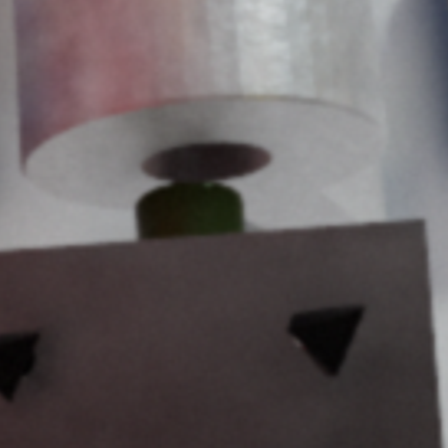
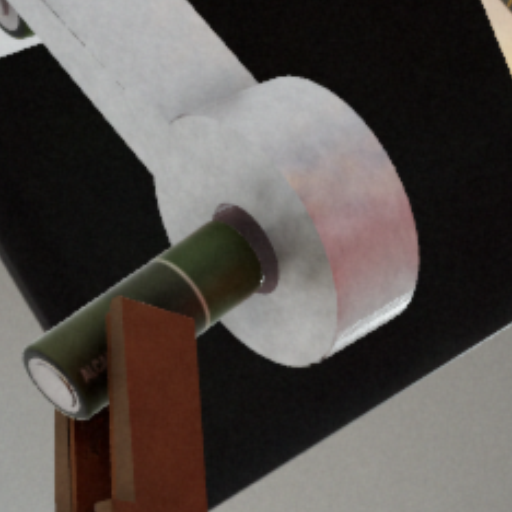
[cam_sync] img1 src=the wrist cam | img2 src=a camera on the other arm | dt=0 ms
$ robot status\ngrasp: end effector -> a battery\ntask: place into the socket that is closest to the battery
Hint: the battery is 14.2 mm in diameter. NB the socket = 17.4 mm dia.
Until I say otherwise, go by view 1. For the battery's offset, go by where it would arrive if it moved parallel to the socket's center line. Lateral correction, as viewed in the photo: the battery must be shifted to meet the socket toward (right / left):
Right

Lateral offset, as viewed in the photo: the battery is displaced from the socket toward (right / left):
Left

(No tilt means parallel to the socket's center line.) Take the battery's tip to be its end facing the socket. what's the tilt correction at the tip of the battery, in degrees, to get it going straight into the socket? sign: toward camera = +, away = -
+6.4°
